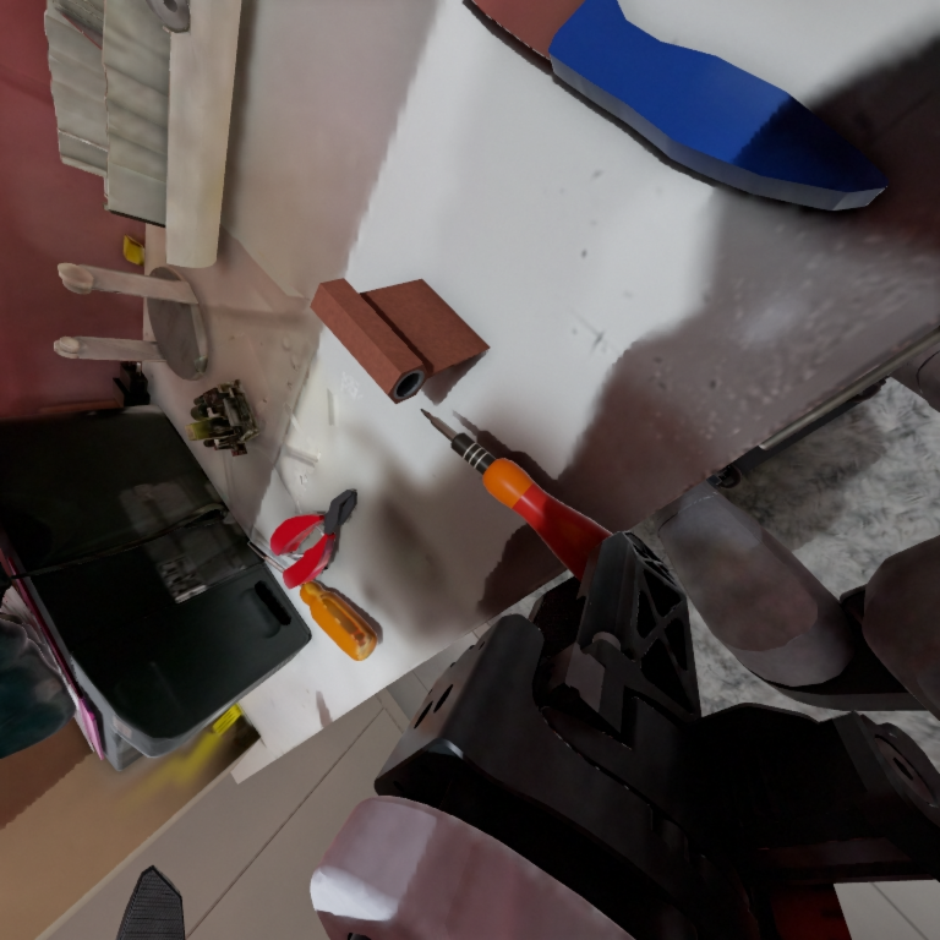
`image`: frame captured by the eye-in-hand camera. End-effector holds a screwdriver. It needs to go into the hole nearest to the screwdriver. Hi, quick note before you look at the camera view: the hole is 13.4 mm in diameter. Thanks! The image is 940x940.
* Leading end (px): [420, 409]
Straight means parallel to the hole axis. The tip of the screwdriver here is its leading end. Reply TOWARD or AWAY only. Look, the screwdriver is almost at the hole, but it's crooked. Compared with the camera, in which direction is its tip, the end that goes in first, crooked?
AWAY
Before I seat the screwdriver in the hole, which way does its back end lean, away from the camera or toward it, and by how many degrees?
Toward the camera, by 2 degrees.
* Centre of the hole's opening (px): [409, 385]
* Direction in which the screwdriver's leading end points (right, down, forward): [-0.74, -0.64, 0.21]
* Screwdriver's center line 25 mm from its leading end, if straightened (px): [456, 448]
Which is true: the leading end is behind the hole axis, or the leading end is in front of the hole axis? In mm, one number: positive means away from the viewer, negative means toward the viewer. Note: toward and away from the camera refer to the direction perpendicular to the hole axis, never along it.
10
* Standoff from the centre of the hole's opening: 7 mm
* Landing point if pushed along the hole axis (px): [410, 398]
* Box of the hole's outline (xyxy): [396, 372, 421, 396]
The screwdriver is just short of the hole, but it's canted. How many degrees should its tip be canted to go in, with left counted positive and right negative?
-8°
